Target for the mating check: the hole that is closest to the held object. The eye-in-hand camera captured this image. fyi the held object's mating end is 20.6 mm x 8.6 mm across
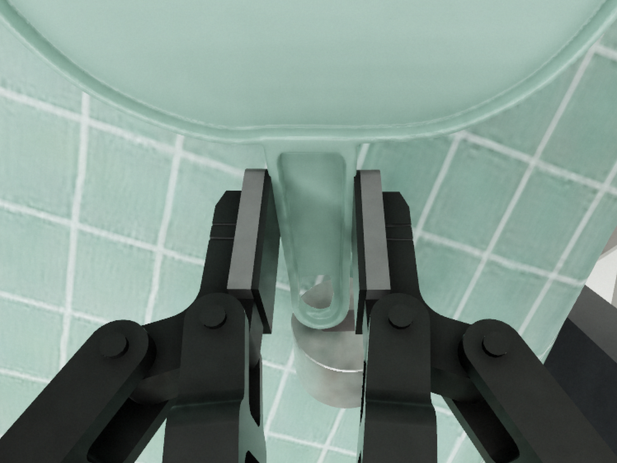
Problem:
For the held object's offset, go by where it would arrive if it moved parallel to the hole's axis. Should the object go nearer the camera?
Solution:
No
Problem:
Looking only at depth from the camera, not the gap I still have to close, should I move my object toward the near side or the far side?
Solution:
Toward the far side.
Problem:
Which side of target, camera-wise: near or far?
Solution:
Near.
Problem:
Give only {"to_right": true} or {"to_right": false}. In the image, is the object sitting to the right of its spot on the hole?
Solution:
{"to_right": false}
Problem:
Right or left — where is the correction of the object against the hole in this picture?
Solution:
Right
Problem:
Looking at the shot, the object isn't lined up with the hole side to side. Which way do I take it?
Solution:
Right
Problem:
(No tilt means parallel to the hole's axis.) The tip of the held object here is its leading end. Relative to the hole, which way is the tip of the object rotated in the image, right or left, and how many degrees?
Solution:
Right, 1.5 degrees
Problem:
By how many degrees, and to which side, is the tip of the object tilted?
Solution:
1.5° to the right
